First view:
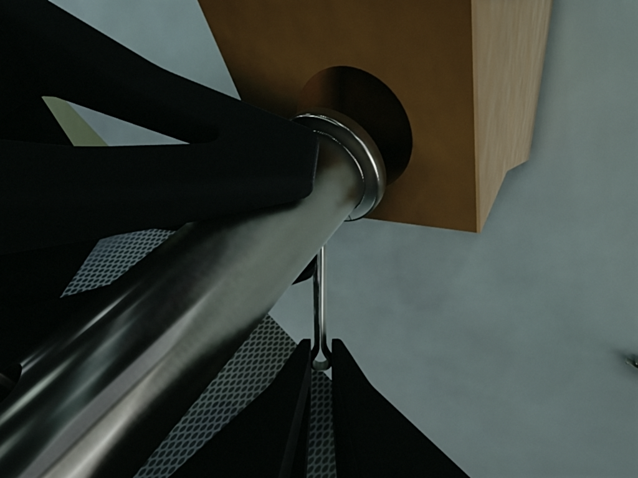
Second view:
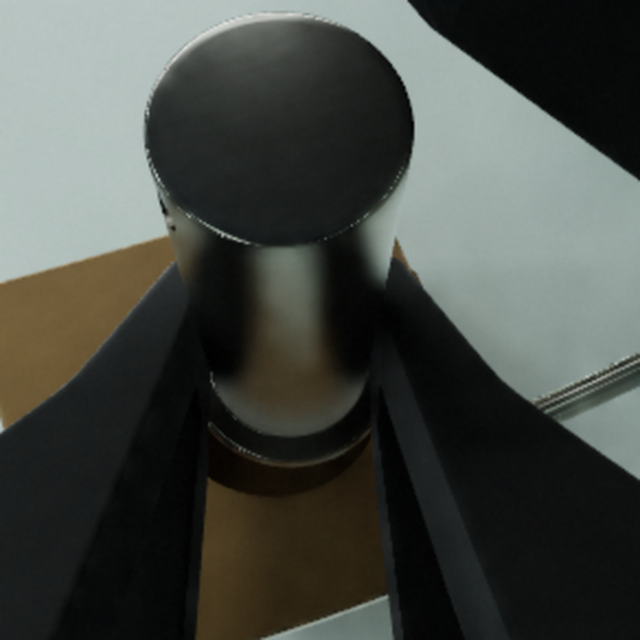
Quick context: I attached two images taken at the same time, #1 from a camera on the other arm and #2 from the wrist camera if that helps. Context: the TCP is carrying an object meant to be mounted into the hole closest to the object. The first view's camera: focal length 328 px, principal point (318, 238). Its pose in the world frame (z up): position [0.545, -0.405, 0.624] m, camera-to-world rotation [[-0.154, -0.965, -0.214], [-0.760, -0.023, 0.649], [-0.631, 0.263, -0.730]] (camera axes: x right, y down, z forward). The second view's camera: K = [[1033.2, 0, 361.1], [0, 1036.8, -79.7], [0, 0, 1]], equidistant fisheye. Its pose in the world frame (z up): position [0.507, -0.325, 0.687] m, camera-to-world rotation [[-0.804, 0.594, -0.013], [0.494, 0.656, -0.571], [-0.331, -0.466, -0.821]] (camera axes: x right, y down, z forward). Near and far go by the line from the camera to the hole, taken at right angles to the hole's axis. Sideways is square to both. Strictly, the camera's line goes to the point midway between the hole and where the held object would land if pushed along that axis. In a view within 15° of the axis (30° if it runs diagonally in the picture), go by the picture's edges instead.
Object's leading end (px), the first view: (332, 165)
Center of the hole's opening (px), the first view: (349, 135)
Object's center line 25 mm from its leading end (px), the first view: (256, 240)
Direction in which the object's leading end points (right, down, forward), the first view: [0.54, -0.64, 0.55]
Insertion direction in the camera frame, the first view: [0.54, -0.64, 0.55]
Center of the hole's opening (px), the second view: (271, 390)
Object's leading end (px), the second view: (289, 369)
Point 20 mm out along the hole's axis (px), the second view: (266, 348)
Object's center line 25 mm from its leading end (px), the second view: (286, 305)
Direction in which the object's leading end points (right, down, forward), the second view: [-0.05, 0.64, 0.76]
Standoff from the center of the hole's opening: 8.4 mm
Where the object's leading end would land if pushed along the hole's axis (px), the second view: (290, 386)
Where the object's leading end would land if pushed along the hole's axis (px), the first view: (351, 146)
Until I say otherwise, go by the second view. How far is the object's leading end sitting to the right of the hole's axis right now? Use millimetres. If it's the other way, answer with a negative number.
2.4
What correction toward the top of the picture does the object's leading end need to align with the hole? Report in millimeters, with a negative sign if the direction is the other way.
-0.7
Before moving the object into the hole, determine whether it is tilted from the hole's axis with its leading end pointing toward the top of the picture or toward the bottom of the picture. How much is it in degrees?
0°
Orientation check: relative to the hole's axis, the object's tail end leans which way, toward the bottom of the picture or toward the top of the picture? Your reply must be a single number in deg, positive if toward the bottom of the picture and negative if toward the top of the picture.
0
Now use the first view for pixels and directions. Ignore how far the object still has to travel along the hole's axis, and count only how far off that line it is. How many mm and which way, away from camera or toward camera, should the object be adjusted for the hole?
1.6 mm toward the camera.
